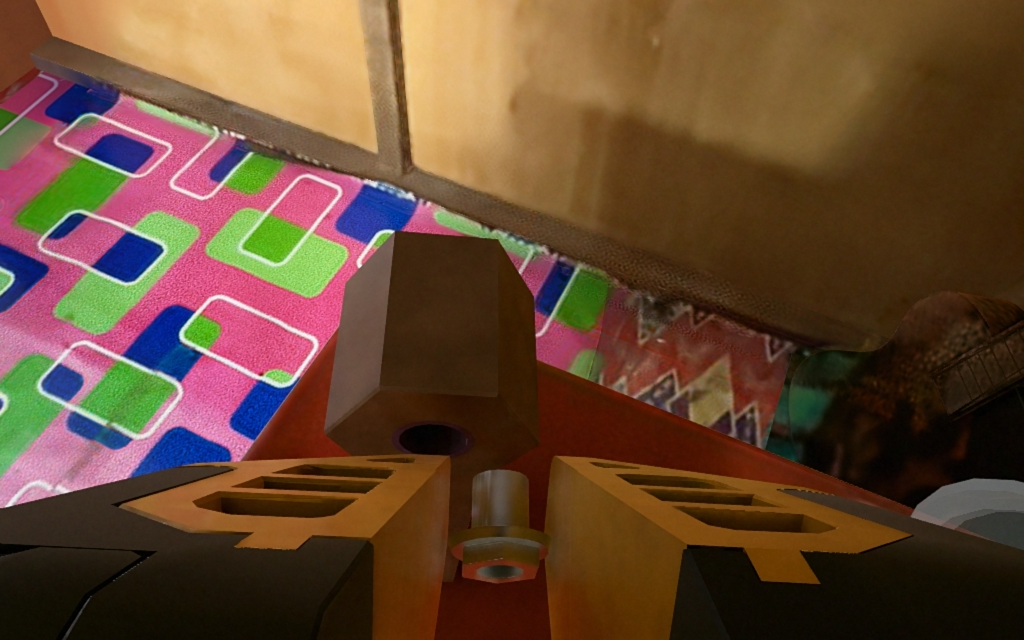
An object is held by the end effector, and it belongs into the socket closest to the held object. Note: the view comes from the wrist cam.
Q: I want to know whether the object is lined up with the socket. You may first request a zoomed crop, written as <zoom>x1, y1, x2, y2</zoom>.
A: <zoom>330, 340, 630, 640</zoom>
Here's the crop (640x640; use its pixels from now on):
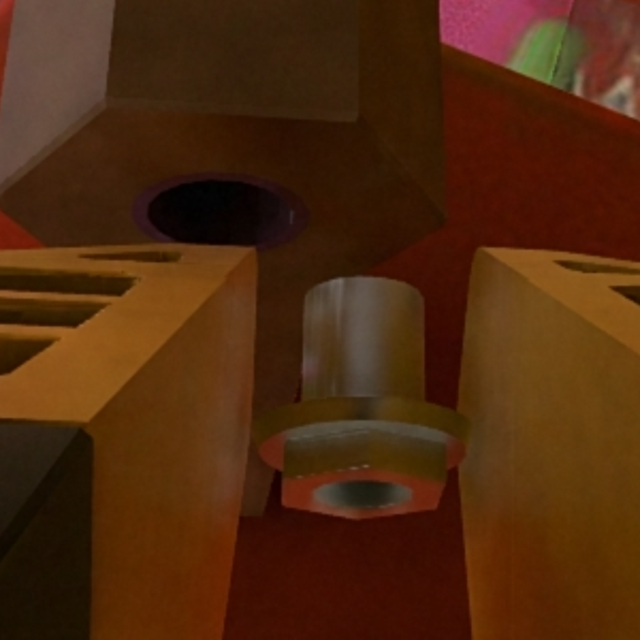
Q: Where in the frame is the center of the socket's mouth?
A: [220, 215]
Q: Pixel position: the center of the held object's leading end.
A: [363, 299]
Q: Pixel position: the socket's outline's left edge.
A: [146, 214]
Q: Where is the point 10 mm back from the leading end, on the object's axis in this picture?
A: [363, 448]
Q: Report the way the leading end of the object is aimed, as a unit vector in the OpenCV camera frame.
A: [0.00, -0.84, 0.55]
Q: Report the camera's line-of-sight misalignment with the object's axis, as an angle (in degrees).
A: 68.2
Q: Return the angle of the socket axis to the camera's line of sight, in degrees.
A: 62.5
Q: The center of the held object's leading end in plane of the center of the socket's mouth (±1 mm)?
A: no
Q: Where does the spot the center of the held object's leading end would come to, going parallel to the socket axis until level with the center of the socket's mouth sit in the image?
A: [363, 217]
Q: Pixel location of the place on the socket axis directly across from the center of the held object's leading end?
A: [215, 298]
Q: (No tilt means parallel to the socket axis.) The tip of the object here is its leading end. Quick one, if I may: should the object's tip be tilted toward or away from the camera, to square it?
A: Away
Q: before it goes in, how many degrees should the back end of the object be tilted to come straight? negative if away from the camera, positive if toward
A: +3.0°
